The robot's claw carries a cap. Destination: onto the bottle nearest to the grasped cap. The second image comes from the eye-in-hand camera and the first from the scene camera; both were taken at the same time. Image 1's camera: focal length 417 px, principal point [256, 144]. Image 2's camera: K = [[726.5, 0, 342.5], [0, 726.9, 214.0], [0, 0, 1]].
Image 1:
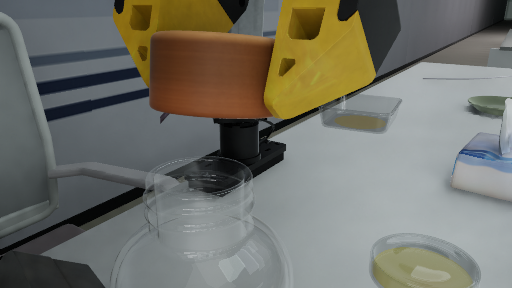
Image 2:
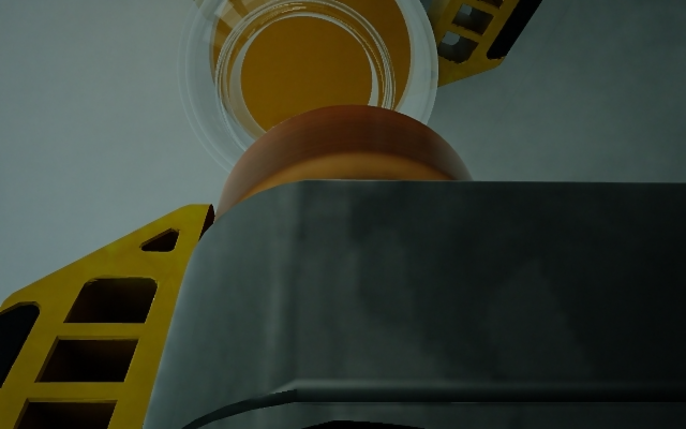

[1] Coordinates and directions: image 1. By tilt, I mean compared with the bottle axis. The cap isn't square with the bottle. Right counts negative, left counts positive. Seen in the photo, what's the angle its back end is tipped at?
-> -4°
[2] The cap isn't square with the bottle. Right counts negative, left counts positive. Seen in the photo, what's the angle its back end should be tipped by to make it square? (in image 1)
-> 4°
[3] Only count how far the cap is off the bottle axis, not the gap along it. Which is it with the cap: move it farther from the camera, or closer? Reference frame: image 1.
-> Move it closer to the camera, 23.9 mm.
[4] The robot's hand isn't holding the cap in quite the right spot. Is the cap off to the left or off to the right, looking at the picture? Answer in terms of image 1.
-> It's off to the right.
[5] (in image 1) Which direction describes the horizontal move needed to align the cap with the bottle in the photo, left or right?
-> Left
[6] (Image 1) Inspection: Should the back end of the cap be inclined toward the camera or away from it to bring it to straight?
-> The back end should be inclined 8° toward the camera.
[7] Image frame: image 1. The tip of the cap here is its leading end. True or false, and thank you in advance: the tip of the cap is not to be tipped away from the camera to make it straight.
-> False
